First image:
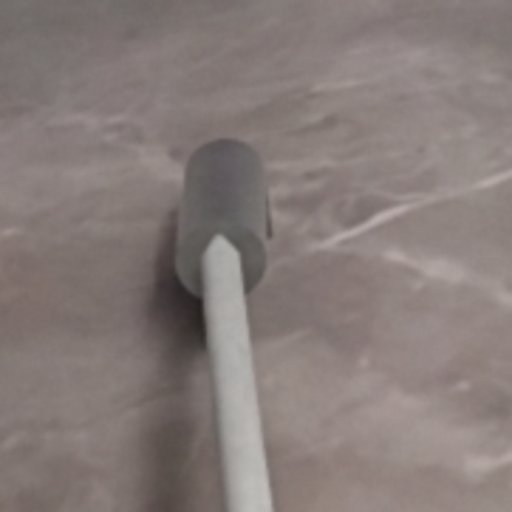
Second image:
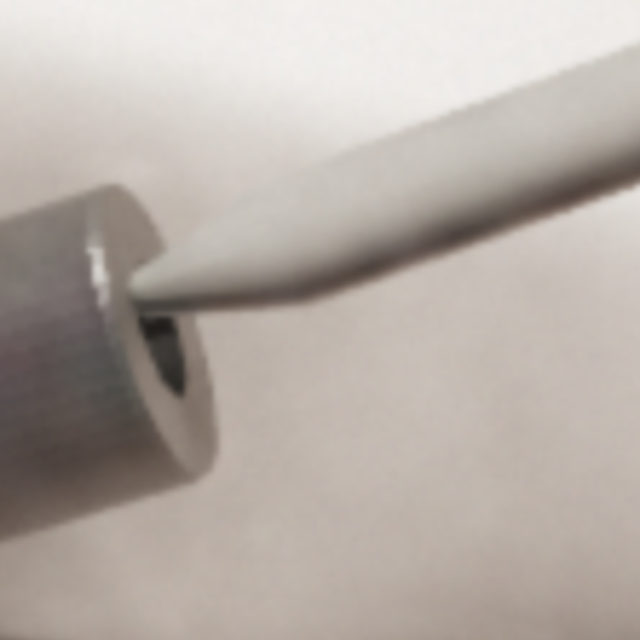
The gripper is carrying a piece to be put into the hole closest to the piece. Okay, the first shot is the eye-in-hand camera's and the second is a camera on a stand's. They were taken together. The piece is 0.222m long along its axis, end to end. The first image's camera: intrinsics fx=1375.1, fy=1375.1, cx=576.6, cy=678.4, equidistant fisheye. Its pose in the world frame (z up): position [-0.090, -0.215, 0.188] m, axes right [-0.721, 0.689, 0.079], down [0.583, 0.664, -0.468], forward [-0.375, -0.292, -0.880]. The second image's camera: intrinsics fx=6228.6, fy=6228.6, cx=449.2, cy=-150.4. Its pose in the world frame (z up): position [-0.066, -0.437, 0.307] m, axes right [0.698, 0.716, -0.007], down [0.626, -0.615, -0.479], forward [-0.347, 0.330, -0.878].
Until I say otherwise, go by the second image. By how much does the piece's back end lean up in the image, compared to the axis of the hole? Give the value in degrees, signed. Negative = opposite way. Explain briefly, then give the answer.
Leading end at (132, 300)
10 mm back along its center line: (324, 229)
If it were straight, that would be at (324, 238)
The difference has a component of 8.5 px up in the image
At about 20.89 px/mm, that's 8.5 / 20.89 = 0.4 mm
Its back end leans asin(0.4 / 10) = 2° that way, so its leading end points down in the image
Answer: 2
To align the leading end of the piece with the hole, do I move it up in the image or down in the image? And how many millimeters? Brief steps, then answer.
Leading end at (132, 300), hole at (159, 330)
Gap along the axis ≈ 0.1 mm
Pushed straight in, it lands at (129, 300)
Its miss has a component of 37.4 px up in the image
Scale that way ≈ 20.66 px/mm
Offset = 37.4 / 20.66 = 1.8 mm
Answer: down, 1.8 mm
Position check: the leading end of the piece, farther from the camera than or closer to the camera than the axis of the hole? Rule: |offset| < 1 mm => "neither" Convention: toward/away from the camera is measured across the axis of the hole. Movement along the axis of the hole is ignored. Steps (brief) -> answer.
The second image: leading end at (132, 300), hole at (159, 330)
The first image: leading end at (218, 239), hole at (221, 262)
Let g be the gap along the axis, d the offset away from the second image's camera, and s the offset downward in the second image
s ≈ -1.8 mm
In the second image it looks -0.8 mm out along the axis: 0.97 g + 0.25 d = -0.8
In the first image it looks -3.6 mm out along the axis: 0.45 g + 0.74 d + 0.5 s = -3.6
Solving: g = 0.1 mm, d = -3.7 mm
Answer: closer
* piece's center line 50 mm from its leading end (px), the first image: (235, 409)
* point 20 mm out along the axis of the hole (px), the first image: (219, 321)
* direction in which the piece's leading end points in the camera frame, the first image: [-0.25, -0.70, 0.67]
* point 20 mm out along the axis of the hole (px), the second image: (543, 207)
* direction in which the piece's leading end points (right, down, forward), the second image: [-0.93, 0.35, 0.13]
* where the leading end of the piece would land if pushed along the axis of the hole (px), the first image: (218, 239)
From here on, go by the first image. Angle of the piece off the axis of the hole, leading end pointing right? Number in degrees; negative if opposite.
-3
